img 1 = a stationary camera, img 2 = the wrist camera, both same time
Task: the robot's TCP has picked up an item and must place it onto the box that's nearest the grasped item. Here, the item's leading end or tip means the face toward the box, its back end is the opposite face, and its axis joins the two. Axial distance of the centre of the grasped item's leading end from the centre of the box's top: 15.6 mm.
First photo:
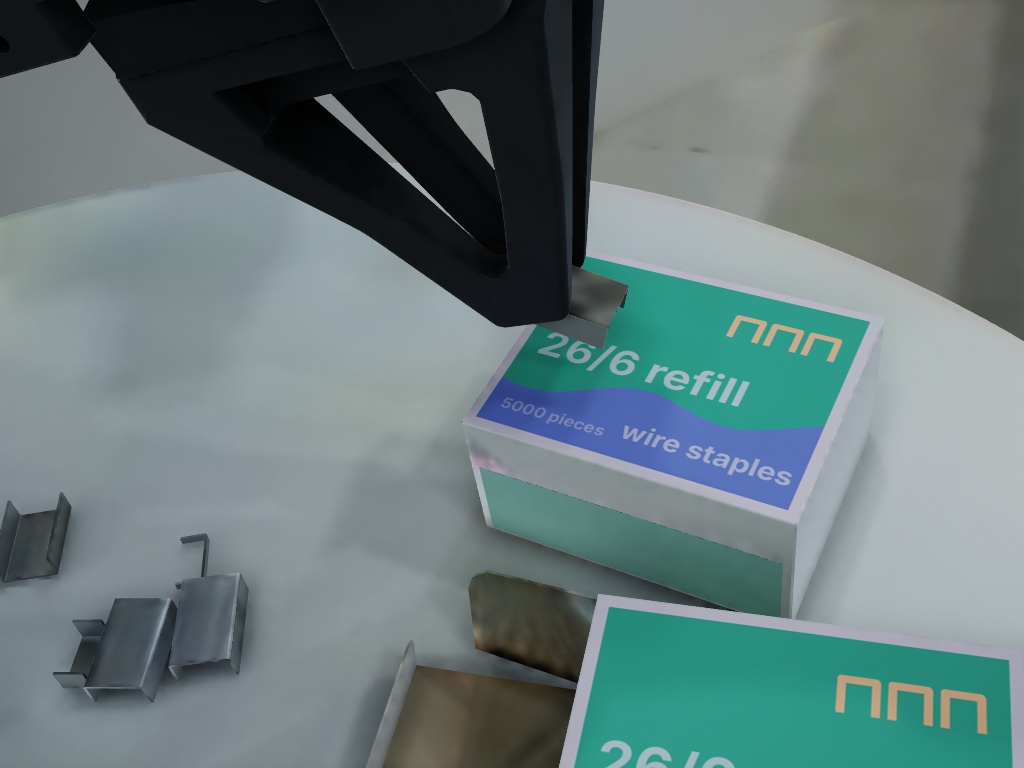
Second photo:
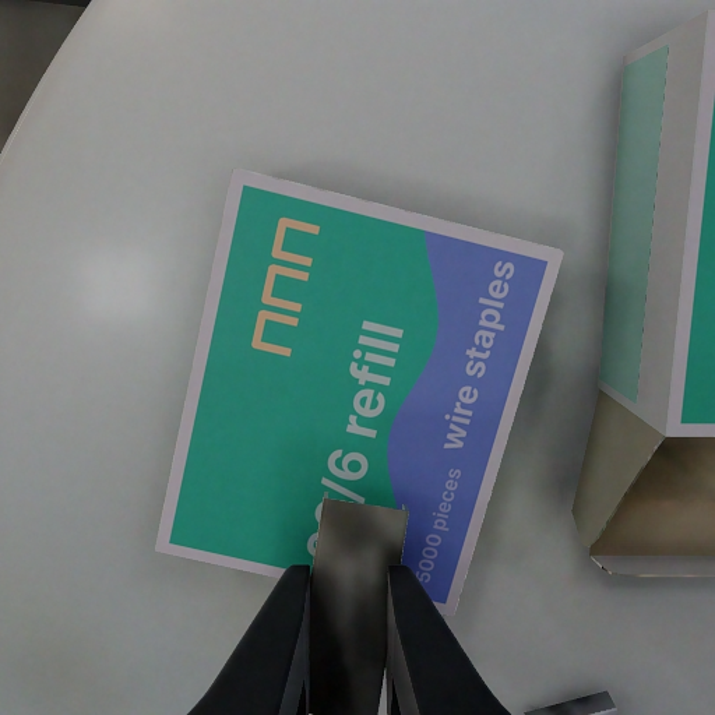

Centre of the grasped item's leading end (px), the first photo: (538,300)
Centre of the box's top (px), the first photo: (674,368)
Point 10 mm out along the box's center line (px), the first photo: (672,331)
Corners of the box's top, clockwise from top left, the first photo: (578,246), (886,316), (797,525), (458,421)
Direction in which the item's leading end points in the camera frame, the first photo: [-0.11, 0.65, 0.76]
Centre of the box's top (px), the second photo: (350,408)
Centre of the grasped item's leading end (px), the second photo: (350,597)
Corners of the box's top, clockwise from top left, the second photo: (231,164), (567,249), (455,619), (152,553)
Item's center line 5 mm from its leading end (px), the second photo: (349,608)
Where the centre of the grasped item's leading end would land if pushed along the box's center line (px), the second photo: (350,548)
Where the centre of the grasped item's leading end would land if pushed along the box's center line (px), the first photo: (548,358)

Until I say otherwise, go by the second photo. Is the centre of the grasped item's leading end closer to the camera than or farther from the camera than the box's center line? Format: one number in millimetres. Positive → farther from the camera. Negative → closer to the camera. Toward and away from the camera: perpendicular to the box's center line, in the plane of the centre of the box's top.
24.9

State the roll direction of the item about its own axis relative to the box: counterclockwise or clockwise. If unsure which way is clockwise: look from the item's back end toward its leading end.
Counterclockwise

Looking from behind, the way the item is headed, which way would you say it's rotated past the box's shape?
Counterclockwise.

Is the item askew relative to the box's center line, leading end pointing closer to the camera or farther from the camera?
Farther

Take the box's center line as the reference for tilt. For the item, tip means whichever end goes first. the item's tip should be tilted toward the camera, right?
yes
